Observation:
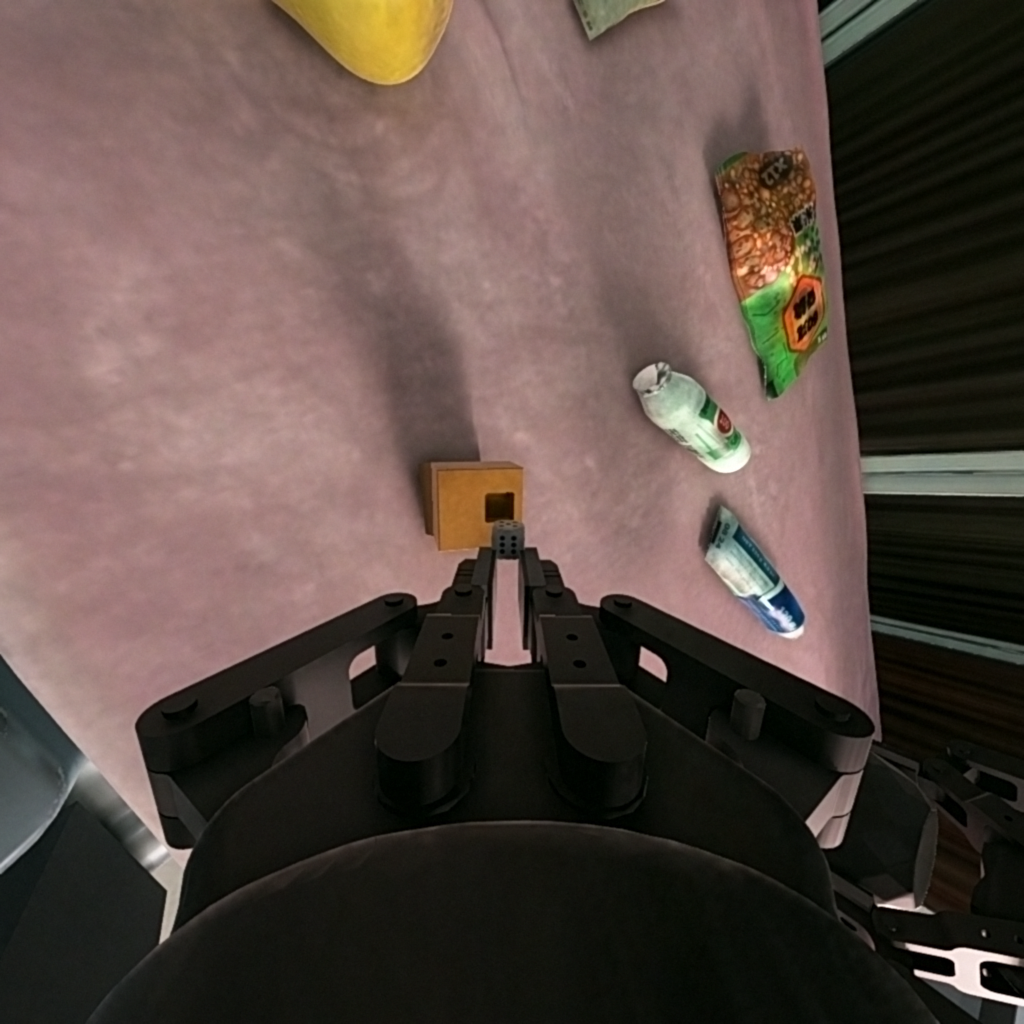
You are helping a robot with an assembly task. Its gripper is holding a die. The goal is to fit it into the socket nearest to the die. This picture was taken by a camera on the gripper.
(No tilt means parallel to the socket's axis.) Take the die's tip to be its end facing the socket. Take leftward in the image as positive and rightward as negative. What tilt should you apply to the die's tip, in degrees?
16°
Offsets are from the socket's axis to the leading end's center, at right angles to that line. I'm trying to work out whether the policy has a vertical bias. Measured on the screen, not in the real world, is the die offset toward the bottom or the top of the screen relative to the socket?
Bottom
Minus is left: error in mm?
-3 mm
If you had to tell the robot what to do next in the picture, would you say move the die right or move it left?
I'd say move it right.
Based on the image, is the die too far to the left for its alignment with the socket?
Yes
